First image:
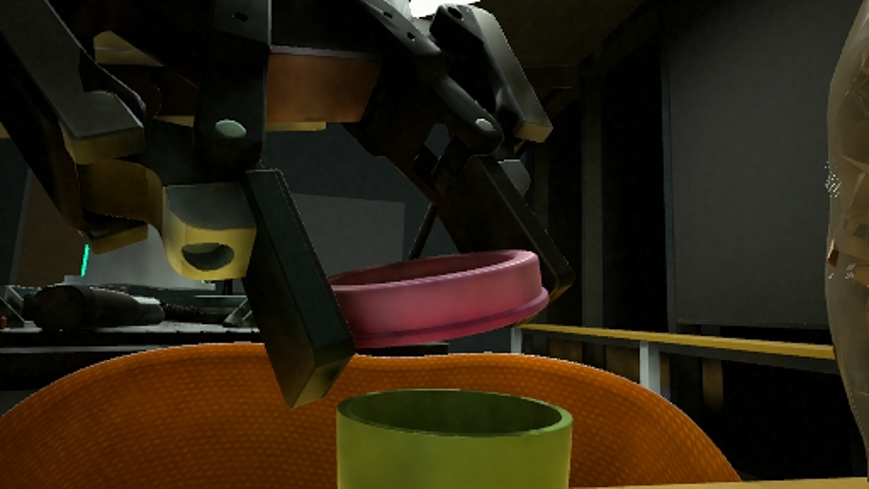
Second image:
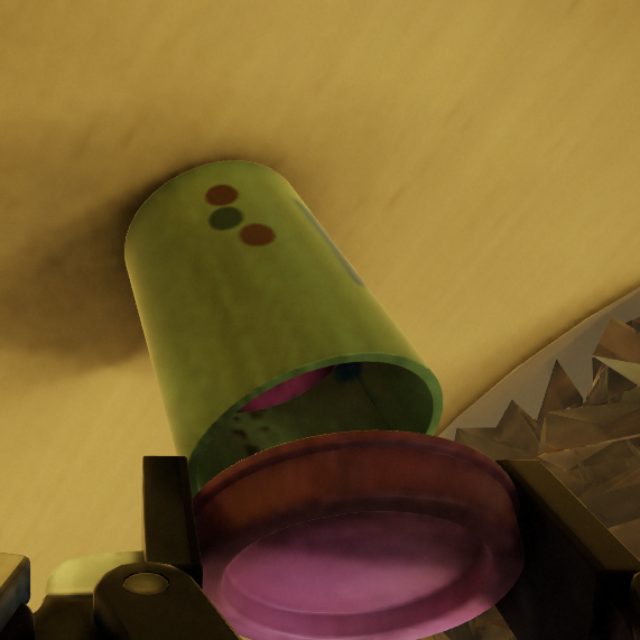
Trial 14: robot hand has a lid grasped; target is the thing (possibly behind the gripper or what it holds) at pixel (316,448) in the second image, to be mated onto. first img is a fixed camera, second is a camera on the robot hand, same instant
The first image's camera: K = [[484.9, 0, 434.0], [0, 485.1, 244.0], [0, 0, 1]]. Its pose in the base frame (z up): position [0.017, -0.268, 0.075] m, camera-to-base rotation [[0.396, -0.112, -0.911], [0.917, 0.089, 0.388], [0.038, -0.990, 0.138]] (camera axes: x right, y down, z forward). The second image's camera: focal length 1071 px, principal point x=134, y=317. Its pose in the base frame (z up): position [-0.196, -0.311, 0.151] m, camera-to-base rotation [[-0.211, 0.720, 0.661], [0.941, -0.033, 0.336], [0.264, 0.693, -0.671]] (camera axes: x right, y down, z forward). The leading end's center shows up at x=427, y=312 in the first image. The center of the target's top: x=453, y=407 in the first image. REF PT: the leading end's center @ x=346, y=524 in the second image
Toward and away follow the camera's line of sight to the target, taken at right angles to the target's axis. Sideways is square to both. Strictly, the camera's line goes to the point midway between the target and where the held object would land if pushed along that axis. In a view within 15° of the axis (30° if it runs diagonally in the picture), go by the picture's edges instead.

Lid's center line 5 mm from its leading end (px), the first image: x=424, y=288
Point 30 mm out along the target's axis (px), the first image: x=458, y=254
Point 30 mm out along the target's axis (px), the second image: x=394, y=609
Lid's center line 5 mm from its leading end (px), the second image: x=351, y=555
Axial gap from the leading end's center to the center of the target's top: 18.0 mm
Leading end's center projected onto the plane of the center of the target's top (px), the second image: x=301, y=431
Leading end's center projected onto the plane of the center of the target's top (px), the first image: x=423, y=403

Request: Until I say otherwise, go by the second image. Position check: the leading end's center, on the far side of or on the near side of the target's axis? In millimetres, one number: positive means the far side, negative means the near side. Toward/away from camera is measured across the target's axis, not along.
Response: -6.3

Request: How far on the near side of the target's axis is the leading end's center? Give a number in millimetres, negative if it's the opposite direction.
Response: 6.3

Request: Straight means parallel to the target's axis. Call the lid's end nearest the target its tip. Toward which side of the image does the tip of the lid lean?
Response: Right

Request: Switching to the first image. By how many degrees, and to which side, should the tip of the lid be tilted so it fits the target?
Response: 10° to the left
